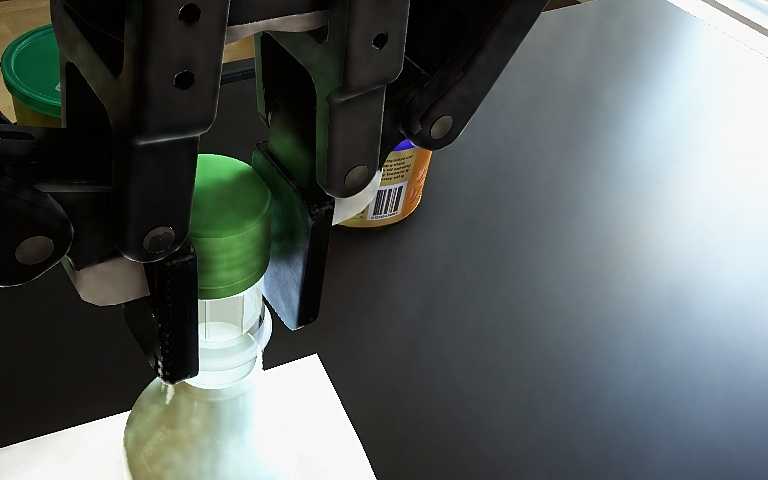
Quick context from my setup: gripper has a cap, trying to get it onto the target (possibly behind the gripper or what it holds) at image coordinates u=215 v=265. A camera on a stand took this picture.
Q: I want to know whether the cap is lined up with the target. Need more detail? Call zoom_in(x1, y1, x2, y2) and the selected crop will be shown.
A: zoom_in(80, 150, 300, 370)
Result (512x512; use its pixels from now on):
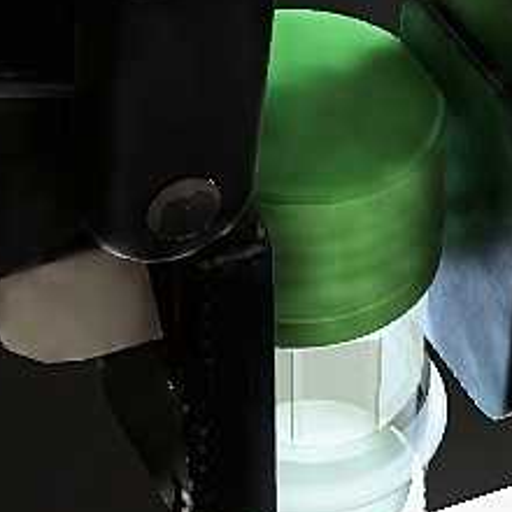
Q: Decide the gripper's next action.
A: Shift the cap 1.7 mm to the right and 1.6 mm further from the camera. Then slide it straight on.
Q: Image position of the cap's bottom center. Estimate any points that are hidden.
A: [296, 241]
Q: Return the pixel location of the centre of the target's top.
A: [315, 269]
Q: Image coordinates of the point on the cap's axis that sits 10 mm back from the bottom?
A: [298, 160]
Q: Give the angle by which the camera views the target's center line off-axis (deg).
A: 44
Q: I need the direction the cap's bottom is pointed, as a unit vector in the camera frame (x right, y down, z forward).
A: [-0.17, 0.71, 0.68]
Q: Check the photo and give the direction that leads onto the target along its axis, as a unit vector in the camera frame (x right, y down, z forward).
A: [-0.16, 0.72, 0.67]
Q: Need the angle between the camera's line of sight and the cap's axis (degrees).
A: 44
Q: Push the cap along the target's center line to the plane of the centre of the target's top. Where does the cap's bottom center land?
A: [296, 281]
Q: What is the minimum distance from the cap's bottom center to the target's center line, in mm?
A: 2.3
